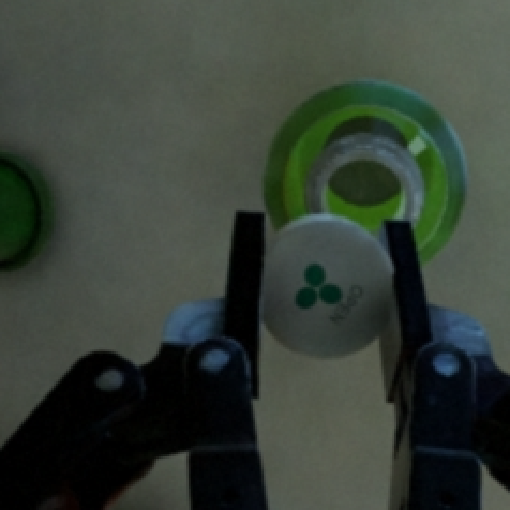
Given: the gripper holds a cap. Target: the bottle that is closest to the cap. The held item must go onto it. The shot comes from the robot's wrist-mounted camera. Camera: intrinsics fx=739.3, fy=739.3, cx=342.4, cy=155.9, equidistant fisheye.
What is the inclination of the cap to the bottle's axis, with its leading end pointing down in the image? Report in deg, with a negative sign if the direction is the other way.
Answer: 2
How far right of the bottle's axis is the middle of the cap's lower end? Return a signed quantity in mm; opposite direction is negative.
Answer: -9.4
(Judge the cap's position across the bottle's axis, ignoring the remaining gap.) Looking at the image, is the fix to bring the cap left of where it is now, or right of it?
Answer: The fix is to bring it right.
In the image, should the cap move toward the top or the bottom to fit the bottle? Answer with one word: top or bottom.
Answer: top
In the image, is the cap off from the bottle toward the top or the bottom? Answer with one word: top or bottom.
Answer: bottom
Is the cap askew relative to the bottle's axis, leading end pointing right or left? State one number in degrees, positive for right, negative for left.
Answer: -7
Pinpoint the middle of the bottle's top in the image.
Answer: (363, 201)
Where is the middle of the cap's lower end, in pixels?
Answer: (321, 278)
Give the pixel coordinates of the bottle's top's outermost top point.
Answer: (363, 149)
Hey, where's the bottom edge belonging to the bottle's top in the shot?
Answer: (363, 252)
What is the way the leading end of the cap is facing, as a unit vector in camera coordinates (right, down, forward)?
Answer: [-0.09, 0.00, 1.00]
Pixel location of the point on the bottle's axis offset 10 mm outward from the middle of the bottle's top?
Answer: (363, 206)
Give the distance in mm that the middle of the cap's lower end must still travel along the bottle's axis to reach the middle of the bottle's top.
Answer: Unclear when looking along the axis: probably 2 to 21 mm. A look from the side would help.
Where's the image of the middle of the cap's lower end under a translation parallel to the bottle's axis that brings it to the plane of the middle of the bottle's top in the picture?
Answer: (324, 268)
